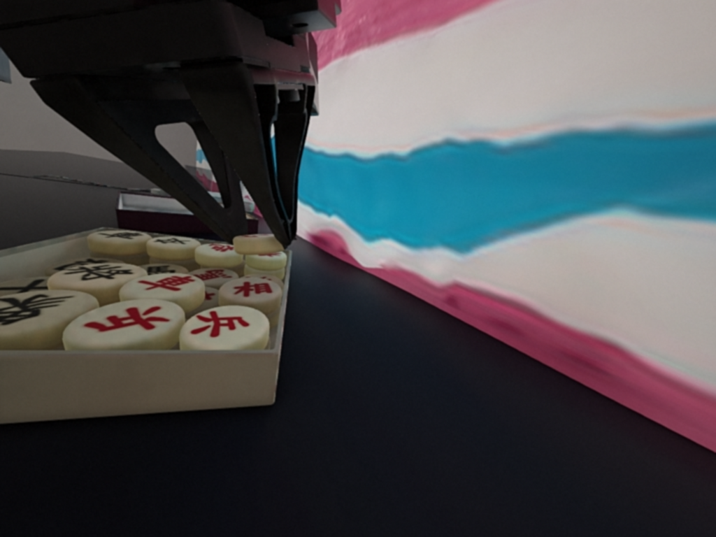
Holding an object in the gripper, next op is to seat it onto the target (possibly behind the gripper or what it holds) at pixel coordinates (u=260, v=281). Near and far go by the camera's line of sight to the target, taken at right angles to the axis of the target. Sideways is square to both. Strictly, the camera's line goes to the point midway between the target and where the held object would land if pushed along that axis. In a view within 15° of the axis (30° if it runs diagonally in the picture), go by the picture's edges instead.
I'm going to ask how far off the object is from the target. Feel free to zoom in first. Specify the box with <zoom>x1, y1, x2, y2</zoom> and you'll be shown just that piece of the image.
<zoom>210, 230, 310, 330</zoom>
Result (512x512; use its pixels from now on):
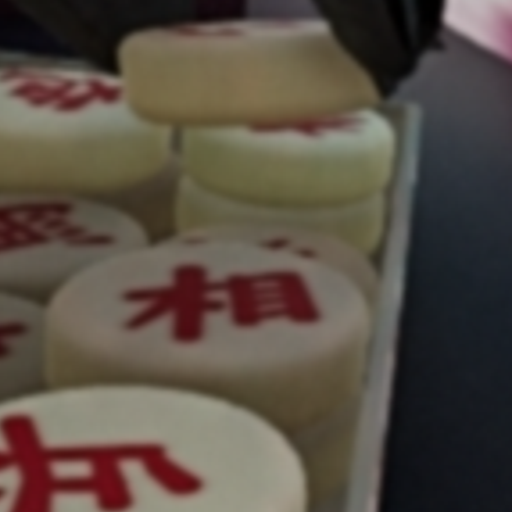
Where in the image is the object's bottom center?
[264, 111]
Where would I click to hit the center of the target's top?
[260, 263]
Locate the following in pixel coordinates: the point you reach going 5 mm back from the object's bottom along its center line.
[259, 66]
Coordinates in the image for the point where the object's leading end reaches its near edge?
[259, 129]
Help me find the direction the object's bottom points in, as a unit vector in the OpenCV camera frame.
[0.01, 0.97, 0.22]
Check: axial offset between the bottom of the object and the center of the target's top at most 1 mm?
No
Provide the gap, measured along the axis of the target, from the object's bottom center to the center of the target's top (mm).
18.6 mm
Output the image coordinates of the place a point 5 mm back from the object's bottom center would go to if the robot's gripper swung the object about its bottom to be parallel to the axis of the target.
[267, 68]
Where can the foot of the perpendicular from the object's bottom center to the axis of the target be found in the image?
[270, 111]
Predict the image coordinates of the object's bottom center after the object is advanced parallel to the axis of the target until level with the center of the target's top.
[254, 264]
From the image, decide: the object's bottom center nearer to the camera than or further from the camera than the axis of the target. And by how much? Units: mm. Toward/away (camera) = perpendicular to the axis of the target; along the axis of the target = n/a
Nearer, 0.4 mm
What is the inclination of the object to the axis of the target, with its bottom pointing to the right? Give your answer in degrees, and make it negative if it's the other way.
9
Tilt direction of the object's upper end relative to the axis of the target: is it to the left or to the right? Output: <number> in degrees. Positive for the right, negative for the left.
-9
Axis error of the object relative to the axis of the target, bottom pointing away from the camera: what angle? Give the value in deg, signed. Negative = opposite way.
-9
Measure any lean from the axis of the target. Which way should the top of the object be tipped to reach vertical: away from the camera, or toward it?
toward
